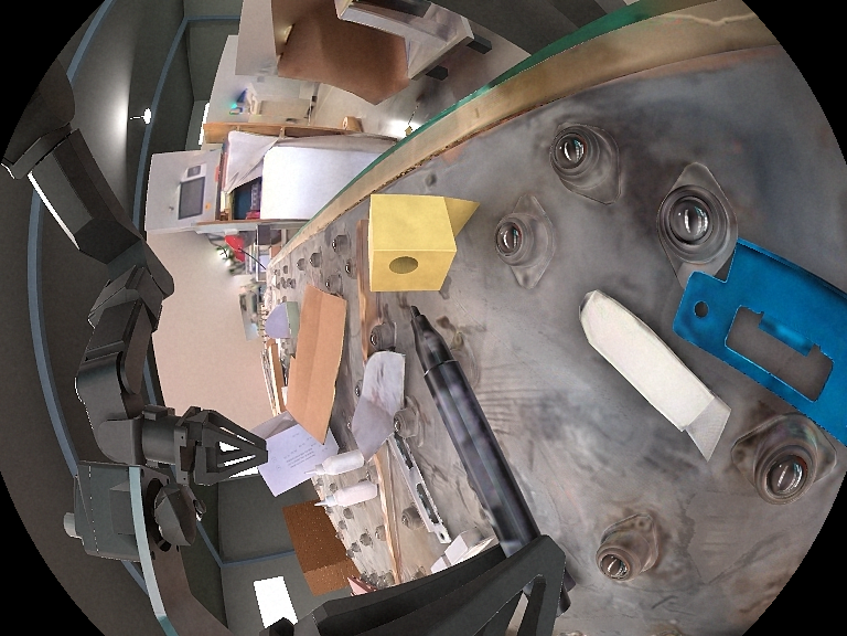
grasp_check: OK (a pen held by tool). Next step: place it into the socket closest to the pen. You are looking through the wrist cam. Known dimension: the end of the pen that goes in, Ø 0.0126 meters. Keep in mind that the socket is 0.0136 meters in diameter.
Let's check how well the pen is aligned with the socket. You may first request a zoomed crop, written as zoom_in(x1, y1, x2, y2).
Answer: zoom_in(330, 210, 540, 420)
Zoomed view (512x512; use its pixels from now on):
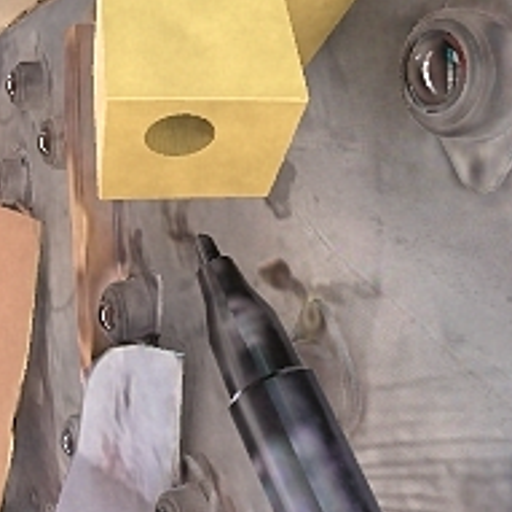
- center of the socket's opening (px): (179, 135)
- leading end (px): (199, 235)
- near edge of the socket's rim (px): (177, 114)
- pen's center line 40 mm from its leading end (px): (296, 444)
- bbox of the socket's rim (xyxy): [144, 114, 215, 156]
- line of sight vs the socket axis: 54.4°
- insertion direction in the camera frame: [-0.13, -0.89, 0.43]
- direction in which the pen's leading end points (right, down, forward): [-0.39, -0.82, 0.42]
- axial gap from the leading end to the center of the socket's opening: 22.9 mm
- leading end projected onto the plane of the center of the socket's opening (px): (186, 129)
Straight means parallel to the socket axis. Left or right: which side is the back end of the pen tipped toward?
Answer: Right
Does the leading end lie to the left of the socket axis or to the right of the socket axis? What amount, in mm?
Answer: right, 1.4 mm
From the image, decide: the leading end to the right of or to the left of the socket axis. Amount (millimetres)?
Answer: right, 1.4 mm
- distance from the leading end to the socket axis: 2.4 mm
